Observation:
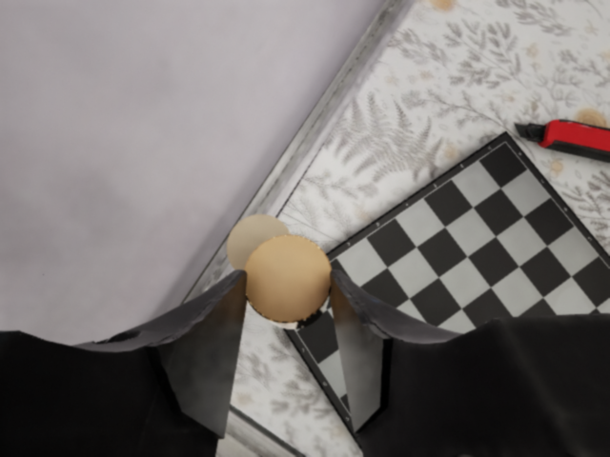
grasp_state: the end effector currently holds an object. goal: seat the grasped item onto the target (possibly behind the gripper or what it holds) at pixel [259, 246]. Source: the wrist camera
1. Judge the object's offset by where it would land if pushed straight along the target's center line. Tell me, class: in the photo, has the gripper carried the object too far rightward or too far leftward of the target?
It has carried it too far rightward.
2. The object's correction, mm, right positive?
-22.2 mm
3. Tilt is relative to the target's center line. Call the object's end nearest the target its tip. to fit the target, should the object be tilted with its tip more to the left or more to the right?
left
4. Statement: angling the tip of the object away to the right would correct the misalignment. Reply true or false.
false
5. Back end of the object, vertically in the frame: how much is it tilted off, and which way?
14°, up
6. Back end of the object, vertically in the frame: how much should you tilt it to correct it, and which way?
14°, down
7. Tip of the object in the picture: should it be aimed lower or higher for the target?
higher
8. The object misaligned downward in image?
Yes
